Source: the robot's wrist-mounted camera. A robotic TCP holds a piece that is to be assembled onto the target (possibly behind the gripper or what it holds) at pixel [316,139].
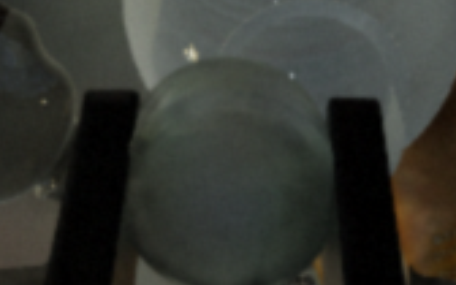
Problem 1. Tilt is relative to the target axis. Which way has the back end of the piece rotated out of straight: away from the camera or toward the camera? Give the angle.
Toward the camera, 7.8°
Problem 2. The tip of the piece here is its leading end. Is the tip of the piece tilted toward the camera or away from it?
away
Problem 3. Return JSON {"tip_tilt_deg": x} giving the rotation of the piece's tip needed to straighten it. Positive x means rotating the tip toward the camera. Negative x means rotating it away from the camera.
{"tip_tilt_deg": 7.8}
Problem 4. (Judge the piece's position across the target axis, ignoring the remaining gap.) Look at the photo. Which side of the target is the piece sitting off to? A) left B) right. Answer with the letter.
A
